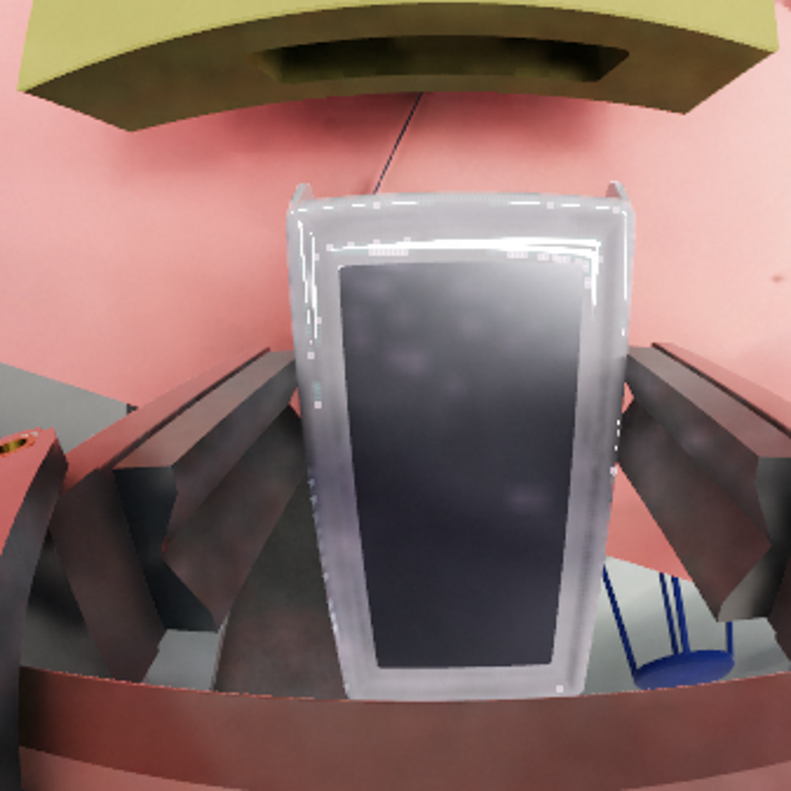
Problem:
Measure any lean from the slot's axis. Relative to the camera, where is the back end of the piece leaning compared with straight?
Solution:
Away from the camera
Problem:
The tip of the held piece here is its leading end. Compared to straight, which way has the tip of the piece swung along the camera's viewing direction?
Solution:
Toward the camera
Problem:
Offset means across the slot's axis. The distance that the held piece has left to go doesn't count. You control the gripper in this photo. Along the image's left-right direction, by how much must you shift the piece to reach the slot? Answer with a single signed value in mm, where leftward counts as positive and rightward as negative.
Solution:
+5 mm
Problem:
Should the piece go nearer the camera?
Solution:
Yes
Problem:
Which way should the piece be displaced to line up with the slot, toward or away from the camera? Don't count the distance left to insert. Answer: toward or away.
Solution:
toward
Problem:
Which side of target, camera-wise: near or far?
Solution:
Far.
